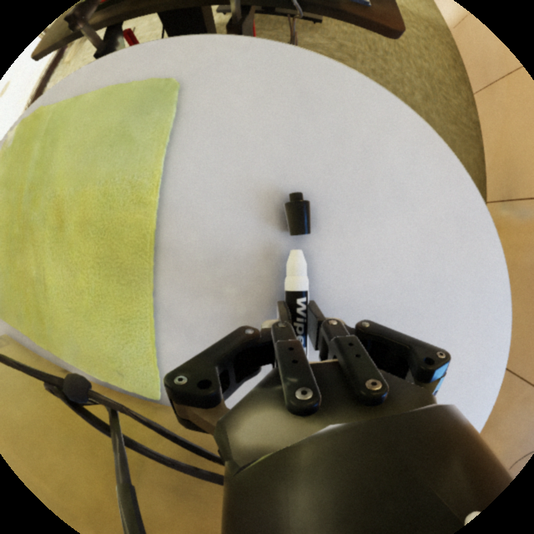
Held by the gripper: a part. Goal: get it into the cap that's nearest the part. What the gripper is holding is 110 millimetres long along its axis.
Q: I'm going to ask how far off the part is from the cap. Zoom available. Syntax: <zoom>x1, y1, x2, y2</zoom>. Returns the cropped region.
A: <zoom>240, 210, 360, 330</zoom>
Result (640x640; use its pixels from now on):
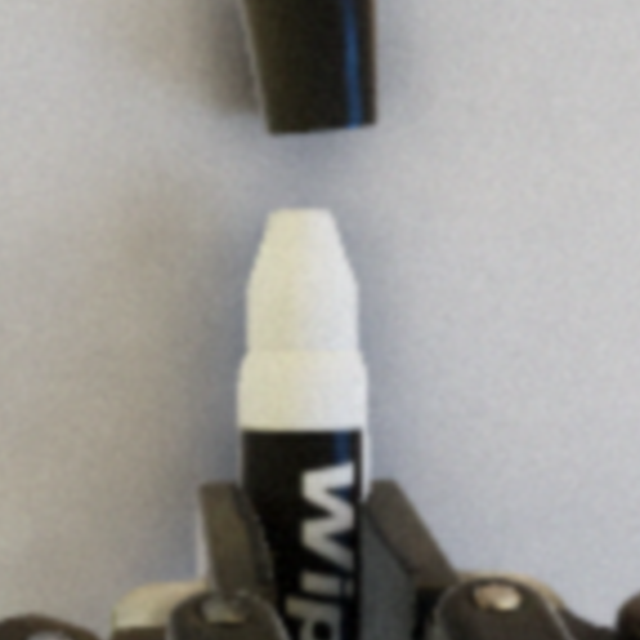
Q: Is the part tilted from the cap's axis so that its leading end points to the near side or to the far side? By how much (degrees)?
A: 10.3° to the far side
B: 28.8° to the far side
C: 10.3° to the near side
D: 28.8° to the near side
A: A
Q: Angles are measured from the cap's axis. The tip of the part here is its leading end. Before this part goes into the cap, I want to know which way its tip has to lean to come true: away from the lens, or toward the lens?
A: Toward the lens
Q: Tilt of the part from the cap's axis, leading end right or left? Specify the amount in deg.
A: Right, 4.5°
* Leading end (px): (300,213)
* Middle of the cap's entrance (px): (322,128)
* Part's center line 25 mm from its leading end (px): (302,398)
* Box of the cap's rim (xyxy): [268, 123, 376, 133]
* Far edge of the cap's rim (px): (321,127)
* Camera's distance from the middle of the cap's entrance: 16.4 cm
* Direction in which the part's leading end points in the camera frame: [-0.01, -1.00, 0.02]
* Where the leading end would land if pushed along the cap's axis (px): (292,131)
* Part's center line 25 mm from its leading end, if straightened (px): (317,393)
